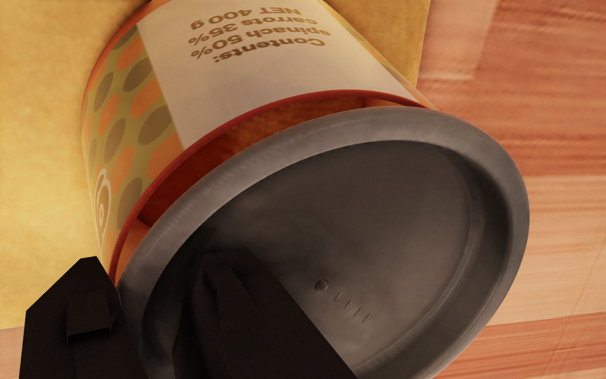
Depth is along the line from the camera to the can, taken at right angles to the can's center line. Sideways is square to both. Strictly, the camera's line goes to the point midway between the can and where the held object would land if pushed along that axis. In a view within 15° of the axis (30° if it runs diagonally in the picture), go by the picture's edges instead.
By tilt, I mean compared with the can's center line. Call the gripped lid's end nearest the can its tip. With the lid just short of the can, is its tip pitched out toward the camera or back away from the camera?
Out toward the camera
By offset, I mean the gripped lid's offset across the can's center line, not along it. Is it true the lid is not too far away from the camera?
Yes
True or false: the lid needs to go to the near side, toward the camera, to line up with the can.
False
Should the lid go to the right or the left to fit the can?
It should go to the left.
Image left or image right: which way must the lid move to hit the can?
Image left
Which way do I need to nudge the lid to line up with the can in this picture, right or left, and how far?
Left, 0.7 mm
